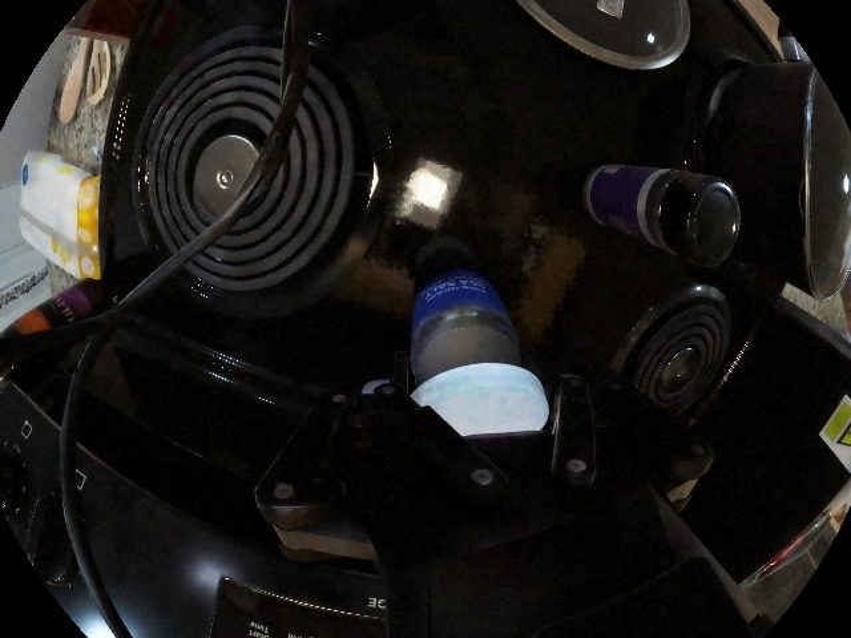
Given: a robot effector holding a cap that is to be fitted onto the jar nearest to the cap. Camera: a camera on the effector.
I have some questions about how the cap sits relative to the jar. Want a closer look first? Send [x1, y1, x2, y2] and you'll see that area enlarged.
[340, 290, 550, 500]
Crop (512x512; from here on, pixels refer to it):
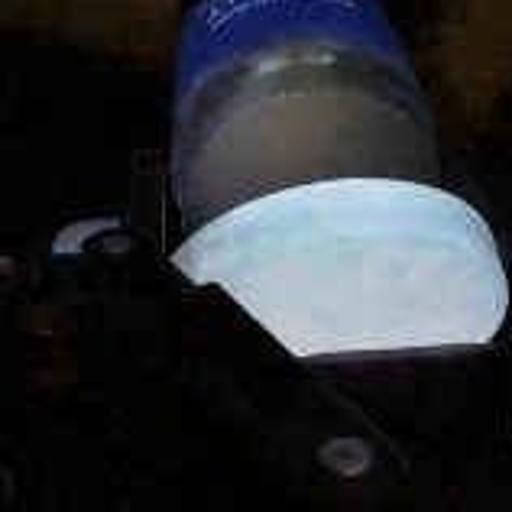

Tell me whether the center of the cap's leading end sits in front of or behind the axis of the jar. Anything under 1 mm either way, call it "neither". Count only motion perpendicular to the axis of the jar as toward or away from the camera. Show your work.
Leading end at (328,292), jar at (314,208)
Gap along the axis ≈ 27.0 mm
Pushed straight on, it lands at (311,209)
Its miss has a component of 0.6 px away from the viewer
Scale that way ≈ 3.61 px/mm
Offset = 0.6 / 3.61 = 0.2 mm
So: neither

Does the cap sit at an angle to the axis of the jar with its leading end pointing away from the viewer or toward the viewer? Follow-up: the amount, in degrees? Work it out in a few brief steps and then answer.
If it were straight, the cap would be seen about 44° from end-on
It's seen about 57° from end-on
Its tail end leans 57 - 44 = 13° away from the viewer, so its leading end points toward the viewer
So: 13° toward

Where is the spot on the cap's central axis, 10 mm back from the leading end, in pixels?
(335,337)

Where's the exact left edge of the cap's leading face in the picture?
(161,321)

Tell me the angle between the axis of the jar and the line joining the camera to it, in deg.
37

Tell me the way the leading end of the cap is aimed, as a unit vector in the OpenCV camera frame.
[-0.05, -0.64, 0.77]
